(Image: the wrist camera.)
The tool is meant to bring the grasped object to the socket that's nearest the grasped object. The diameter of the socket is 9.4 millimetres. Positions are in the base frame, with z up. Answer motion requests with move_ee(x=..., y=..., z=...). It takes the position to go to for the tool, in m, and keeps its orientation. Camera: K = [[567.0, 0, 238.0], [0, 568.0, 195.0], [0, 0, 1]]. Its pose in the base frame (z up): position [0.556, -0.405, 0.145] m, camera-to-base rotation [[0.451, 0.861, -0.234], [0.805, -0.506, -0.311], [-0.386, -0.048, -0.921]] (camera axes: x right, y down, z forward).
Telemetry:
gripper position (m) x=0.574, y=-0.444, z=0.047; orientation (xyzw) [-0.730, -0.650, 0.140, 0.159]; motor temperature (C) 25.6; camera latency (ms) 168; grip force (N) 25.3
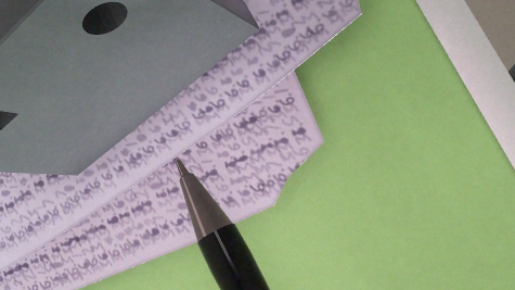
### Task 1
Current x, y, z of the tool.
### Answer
x=0.574, y=-0.444, z=0.047
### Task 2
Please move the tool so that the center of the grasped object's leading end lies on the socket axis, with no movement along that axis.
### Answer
move_ee(x=0.574, y=-0.443, z=0.049)
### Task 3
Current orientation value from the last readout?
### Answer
[-0.730, -0.650, 0.140, 0.159]
